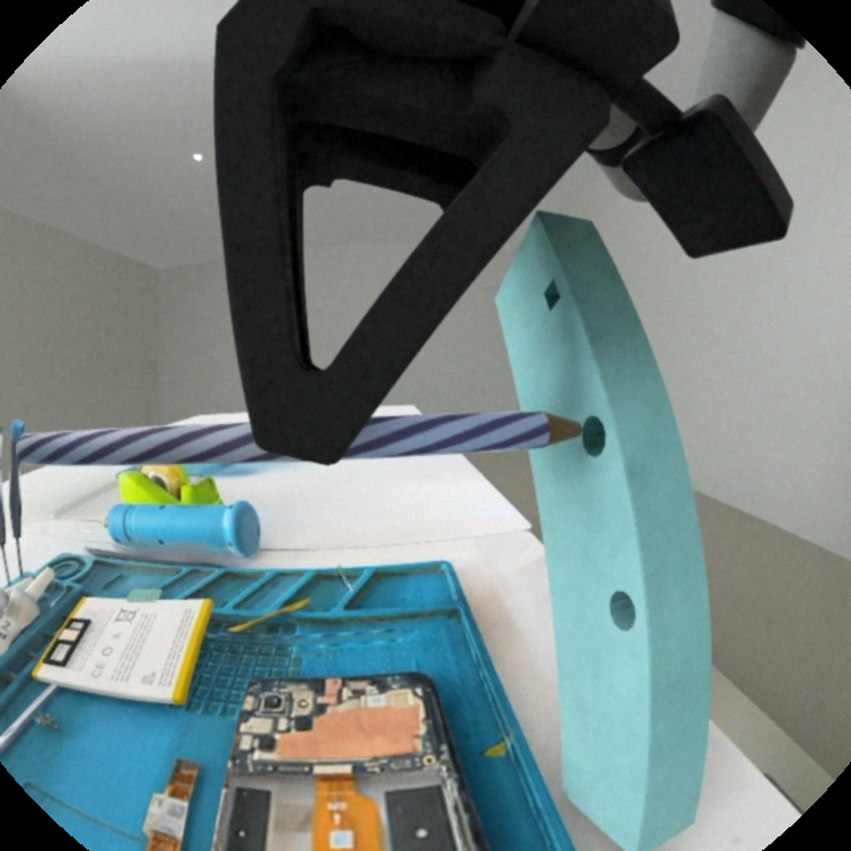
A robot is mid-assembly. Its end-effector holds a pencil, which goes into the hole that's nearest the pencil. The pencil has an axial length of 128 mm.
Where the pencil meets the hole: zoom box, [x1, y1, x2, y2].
[430, 310, 640, 520]
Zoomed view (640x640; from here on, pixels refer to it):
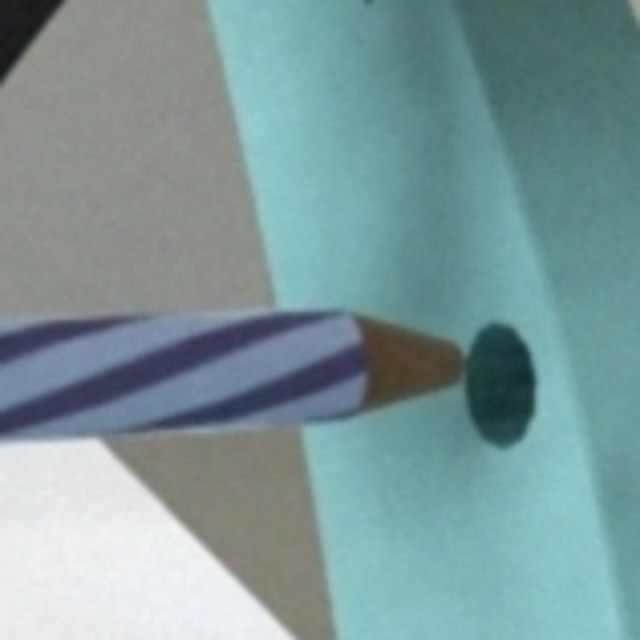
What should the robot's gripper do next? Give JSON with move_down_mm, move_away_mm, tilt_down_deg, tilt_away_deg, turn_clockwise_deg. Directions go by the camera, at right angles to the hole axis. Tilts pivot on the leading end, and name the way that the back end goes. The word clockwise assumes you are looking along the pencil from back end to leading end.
{"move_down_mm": 1.8, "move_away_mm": 0.4, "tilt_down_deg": 1, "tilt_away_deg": 0, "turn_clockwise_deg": 0}
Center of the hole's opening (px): (499, 385)
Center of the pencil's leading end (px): (454, 362)
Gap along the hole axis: 4.0 mm
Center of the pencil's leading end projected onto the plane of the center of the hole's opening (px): (500, 359)
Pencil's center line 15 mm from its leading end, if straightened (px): (258, 375)
